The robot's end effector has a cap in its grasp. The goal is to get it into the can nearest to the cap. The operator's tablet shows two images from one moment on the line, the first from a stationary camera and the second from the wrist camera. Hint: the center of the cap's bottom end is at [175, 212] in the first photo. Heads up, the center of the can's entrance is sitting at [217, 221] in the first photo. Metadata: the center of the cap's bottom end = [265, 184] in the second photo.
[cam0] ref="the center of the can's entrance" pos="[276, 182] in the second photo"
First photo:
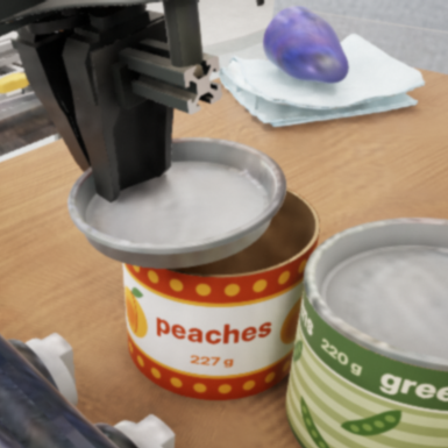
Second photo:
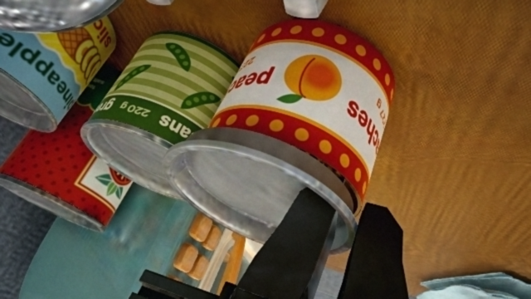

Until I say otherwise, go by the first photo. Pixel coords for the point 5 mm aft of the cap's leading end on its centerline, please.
[174, 198]
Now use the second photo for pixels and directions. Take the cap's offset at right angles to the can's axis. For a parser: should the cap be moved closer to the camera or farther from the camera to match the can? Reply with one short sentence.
It should be moved farther from the camera.
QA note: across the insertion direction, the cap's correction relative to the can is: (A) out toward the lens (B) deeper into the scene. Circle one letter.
B
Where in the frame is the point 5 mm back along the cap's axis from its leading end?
[259, 197]
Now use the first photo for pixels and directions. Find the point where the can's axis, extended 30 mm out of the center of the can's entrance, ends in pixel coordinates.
[221, 134]
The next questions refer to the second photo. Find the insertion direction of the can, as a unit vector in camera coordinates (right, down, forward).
[0.37, -0.82, 0.44]
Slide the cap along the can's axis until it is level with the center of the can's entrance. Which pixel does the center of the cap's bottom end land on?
[275, 161]
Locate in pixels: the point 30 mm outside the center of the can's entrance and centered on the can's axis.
[246, 255]
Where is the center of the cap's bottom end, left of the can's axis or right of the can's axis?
Left
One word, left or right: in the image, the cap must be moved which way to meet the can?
right
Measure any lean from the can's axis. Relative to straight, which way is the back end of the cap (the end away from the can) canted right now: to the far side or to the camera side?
Camera side
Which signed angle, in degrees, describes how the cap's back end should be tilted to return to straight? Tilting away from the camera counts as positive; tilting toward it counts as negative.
+3°
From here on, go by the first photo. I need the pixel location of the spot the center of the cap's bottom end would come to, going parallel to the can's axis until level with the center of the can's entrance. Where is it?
[175, 236]
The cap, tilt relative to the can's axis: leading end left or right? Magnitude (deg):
3 degrees right
